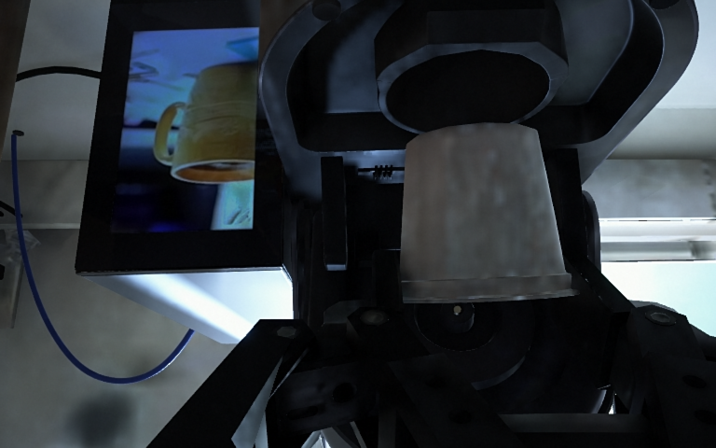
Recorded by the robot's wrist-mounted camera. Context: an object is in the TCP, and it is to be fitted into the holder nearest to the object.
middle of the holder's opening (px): (466, 96)
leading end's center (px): (471, 138)
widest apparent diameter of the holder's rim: 163 px
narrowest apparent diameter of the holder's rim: 82 px
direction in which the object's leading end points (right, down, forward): [-0.05, -0.99, 0.09]
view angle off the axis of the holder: 60°
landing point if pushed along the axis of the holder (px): (466, 97)

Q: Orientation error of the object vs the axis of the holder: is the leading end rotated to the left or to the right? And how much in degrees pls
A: right, 2°

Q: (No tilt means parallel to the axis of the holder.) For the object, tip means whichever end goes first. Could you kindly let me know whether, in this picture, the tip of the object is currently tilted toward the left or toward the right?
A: The tip is tilted toward the right.

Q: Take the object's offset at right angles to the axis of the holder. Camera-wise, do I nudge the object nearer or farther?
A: nearer

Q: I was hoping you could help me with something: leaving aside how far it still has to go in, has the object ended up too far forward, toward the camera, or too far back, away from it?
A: back

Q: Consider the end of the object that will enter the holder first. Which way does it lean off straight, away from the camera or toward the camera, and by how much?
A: Toward the camera, 13°

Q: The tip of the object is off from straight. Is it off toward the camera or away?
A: toward
